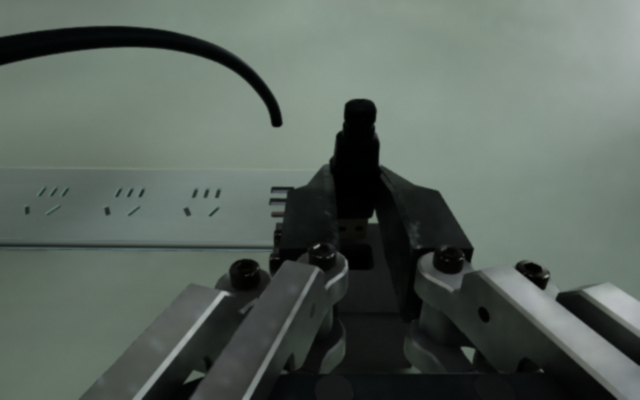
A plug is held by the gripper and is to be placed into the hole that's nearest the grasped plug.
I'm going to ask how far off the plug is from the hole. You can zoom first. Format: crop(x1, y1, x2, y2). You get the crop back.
crop(230, 60, 460, 290)
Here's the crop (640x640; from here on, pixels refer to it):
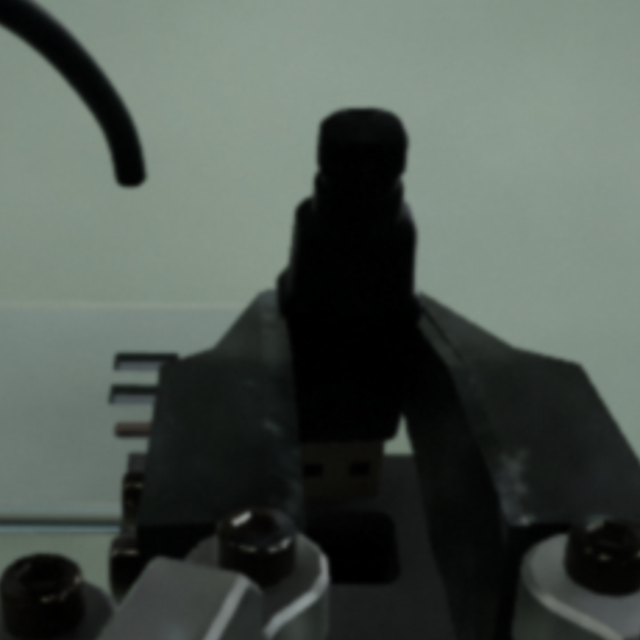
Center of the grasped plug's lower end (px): [331, 485]
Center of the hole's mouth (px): [324, 546]
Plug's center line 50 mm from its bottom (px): [361, 160]
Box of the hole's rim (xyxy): [251, 510, 402, 584]
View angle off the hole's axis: 37.8°
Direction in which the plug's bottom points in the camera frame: [-0.01, 0.71, 0.70]
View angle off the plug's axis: 40.6°
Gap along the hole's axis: 0.1 mm
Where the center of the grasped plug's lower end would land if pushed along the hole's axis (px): [331, 486]
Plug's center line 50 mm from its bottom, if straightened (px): [360, 158]

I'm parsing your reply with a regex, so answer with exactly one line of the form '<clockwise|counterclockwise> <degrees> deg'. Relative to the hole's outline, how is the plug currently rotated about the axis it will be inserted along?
counterclockwise 2.9 deg

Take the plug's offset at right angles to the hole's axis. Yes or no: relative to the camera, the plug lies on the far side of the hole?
Yes

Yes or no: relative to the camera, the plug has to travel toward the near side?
Yes

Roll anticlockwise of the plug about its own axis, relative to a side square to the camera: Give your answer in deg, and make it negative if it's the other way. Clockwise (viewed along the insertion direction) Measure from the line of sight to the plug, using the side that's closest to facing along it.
+9.8

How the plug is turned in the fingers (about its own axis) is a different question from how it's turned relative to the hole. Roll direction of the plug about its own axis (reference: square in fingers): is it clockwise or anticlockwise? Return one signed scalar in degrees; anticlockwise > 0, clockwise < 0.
+2.4

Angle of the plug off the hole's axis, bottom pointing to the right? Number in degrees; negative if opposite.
-0.1
